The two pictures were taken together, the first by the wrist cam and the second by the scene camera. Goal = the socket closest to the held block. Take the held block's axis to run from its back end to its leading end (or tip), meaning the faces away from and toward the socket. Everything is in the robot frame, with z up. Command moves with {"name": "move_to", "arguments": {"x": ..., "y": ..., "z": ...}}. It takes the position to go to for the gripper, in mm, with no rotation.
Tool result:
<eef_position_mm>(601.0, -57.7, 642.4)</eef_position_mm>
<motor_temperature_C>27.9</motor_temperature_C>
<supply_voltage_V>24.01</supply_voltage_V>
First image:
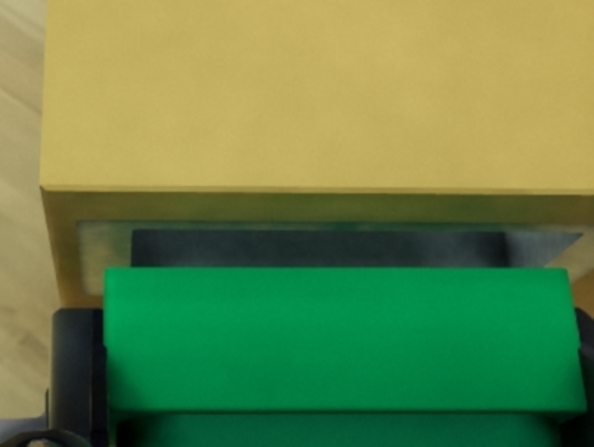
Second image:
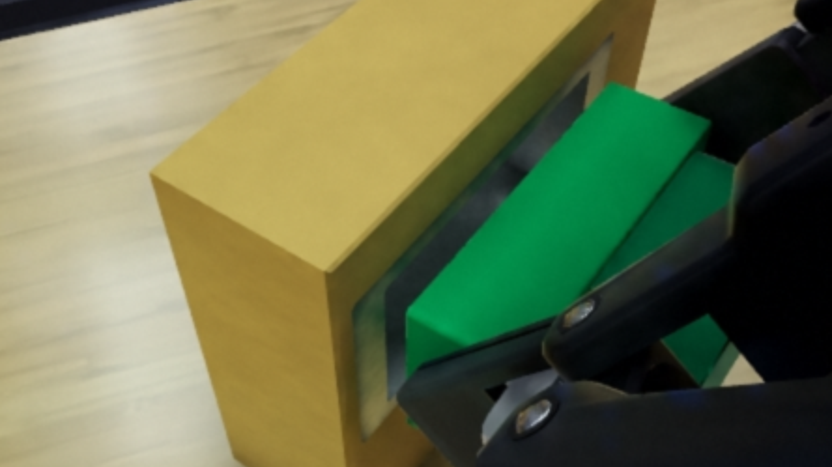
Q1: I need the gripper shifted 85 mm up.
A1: {"name": "move_to", "arguments": {"x": 601.0, "y": -57.7, "z": 727.4}}
